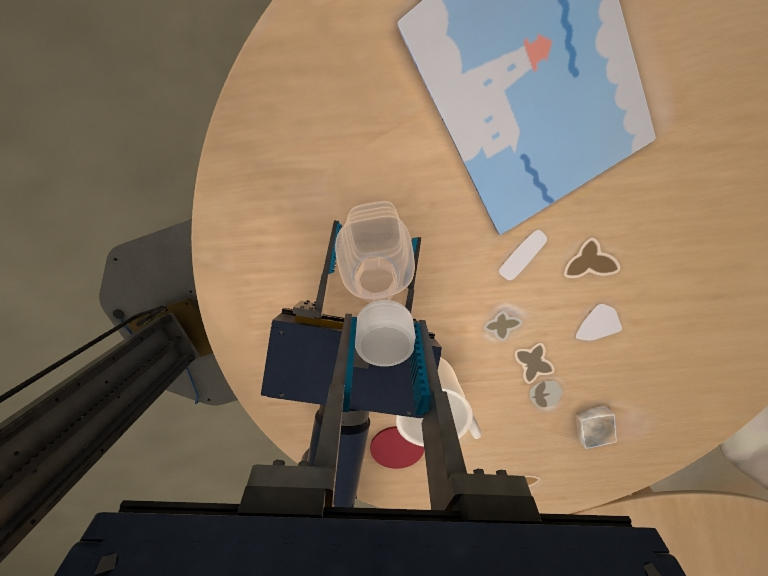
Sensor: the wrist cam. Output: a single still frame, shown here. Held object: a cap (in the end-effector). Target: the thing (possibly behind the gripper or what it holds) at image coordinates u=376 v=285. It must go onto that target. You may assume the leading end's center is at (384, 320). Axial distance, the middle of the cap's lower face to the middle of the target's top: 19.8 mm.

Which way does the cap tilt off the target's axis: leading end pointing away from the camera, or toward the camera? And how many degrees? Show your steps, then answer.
If it were straight, the cap would be seen about 27° from end-on
It's seen about 38° from end-on
Its tail end leans 38 - 27 = 11° away from the camera, so its leading end points toward the camera
Answer: toward, 11 degrees
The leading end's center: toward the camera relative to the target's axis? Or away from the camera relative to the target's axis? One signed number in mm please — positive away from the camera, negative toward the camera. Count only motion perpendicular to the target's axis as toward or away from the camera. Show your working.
Leading end at (384, 320), target at (376, 285)
Gap along the axis ≈ 19.8 mm
Pushed straight on, it lands at (383, 306)
Its miss has a component of 21.6 px away from the camera
Scale that way ≈ 1.46 px/mm
Offset = 21.6 / 1.46 = 14.8 mm
Answer: 14.8
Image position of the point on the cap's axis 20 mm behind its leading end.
(385, 344)
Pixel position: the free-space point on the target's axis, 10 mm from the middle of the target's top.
(376, 291)
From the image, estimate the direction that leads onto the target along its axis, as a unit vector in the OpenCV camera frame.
[-0.03, -0.36, 0.93]
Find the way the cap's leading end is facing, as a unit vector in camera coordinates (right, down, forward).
[-0.02, -0.53, 0.85]
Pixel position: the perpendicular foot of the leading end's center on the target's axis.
(376, 297)
